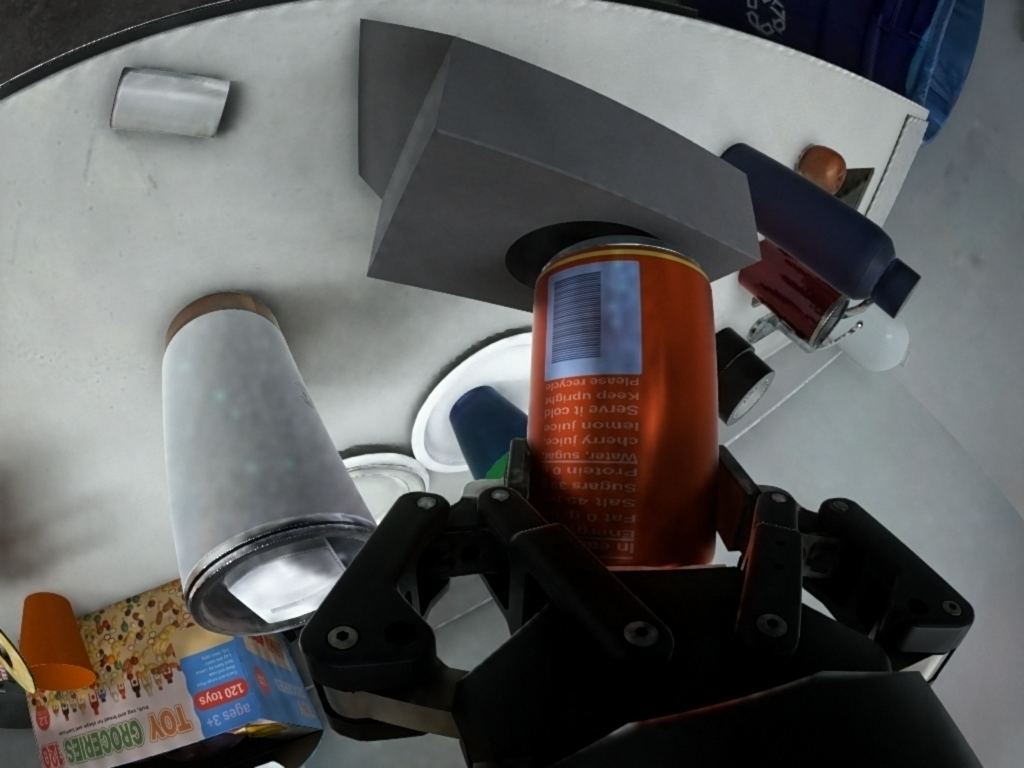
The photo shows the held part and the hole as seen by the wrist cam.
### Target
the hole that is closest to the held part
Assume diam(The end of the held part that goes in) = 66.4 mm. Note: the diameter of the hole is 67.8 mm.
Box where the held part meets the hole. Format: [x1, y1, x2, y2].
[310, 60, 940, 690]
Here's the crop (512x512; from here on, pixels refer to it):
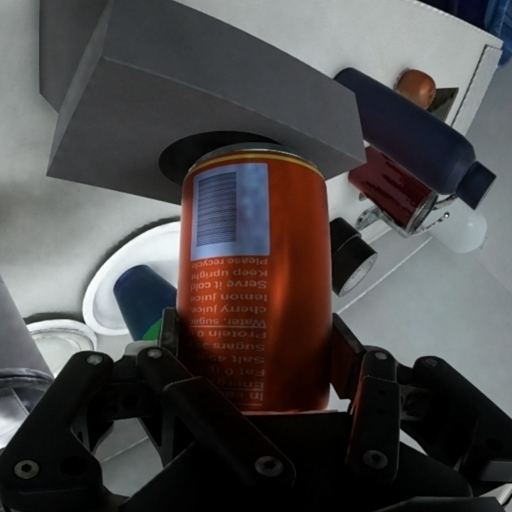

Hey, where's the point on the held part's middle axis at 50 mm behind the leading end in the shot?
[253, 275]

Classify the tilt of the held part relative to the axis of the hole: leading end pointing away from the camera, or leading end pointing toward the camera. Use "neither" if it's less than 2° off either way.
neither

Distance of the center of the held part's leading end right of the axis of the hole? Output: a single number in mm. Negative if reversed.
13

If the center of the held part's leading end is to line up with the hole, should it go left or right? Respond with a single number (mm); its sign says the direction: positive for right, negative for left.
-13

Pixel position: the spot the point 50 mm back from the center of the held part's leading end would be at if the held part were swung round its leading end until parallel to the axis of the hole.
[254, 275]

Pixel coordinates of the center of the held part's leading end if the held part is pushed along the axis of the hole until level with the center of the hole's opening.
[253, 160]

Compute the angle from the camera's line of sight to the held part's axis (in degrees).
63.9°

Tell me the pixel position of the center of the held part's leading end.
[253, 169]

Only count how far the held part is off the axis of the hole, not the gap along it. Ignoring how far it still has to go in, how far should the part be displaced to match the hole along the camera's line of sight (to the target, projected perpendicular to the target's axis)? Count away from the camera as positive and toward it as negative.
+8 mm

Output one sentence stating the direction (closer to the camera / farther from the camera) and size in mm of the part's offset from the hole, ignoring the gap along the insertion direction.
The part is 8 mm closer to the camera.

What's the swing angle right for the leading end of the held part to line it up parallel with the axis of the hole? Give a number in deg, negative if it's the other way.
-0.2

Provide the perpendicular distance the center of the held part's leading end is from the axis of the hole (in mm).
15 mm
